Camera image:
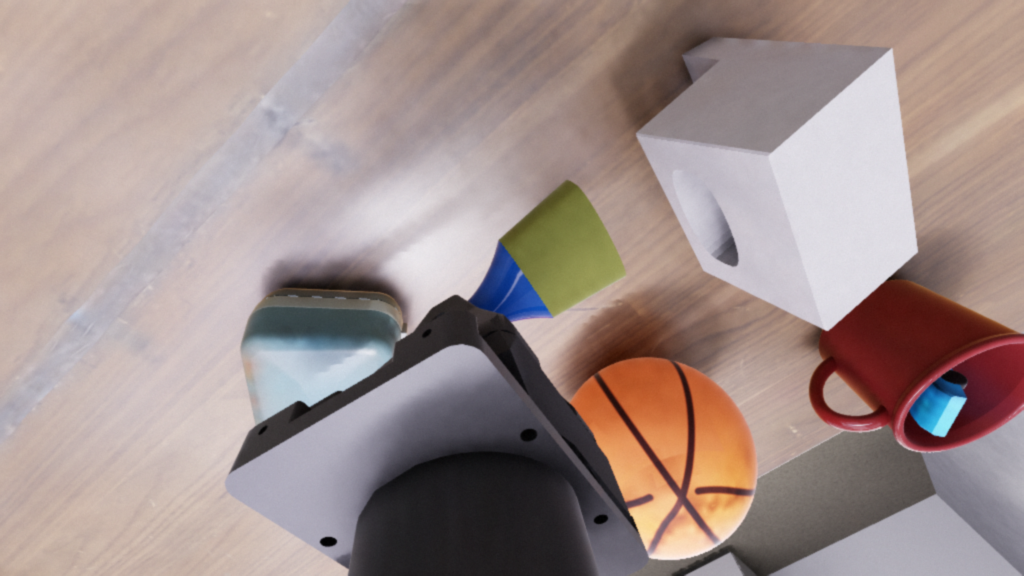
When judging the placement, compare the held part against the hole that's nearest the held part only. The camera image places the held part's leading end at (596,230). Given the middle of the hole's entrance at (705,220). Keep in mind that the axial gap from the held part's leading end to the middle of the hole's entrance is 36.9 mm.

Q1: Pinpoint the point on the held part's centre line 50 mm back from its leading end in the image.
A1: (505,297)
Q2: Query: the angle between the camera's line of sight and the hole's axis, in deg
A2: 66 degrees
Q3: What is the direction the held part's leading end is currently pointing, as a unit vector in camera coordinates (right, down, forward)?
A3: [0.81, -0.59, 0.01]
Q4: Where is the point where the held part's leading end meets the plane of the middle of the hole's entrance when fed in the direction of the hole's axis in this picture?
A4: (659,176)
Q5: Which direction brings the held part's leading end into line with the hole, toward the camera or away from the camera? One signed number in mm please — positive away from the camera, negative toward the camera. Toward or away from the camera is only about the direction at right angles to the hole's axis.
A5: -3.6
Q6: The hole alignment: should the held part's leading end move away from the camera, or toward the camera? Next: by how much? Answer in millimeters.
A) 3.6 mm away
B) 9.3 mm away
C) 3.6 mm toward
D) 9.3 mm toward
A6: C
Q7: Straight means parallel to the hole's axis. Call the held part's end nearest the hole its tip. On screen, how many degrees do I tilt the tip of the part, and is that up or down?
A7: 5°, up
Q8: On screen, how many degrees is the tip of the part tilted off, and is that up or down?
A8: 5°, down
